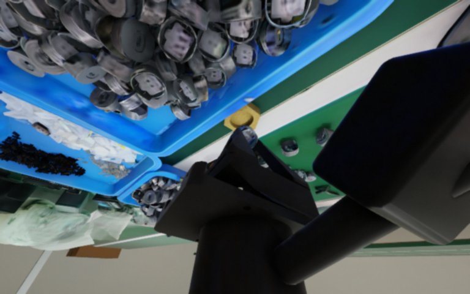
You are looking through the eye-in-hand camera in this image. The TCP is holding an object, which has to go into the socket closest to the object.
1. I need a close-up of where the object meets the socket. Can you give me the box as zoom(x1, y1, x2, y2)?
zoom(190, 60, 290, 160)
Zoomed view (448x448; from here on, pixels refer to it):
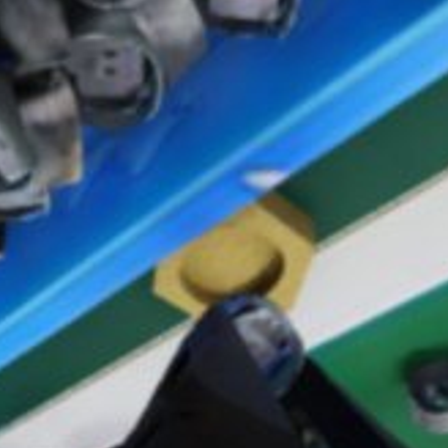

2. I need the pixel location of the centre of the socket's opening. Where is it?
(231, 271)

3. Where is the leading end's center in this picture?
(241, 343)

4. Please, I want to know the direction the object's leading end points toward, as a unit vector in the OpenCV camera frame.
[-0.14, -0.49, 0.86]

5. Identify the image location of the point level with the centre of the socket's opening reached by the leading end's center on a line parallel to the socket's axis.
(239, 247)

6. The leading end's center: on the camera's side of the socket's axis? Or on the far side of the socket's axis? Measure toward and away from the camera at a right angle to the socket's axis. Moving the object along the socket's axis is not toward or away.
camera's side

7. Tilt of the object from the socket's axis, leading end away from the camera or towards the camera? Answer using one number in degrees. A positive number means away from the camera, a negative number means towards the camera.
21.4

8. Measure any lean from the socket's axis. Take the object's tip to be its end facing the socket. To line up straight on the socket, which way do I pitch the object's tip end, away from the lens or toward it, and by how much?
Toward the lens, 21.4°
